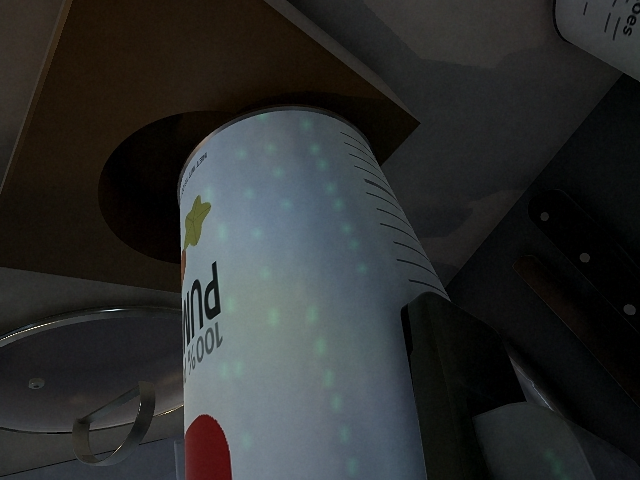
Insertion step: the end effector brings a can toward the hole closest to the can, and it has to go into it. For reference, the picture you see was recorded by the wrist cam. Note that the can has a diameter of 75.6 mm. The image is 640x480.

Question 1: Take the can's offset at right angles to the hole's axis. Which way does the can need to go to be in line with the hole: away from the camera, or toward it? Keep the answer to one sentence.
It needs to go away from the camera.
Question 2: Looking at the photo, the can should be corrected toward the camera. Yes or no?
No
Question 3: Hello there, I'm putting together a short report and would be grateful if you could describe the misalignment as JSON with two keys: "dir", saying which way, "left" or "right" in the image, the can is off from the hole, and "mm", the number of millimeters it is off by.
{"dir": "right", "mm": 26.8}
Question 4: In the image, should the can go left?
Yes
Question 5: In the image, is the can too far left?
No
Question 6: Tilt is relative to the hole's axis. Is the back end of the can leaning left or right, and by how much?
Left, 5°
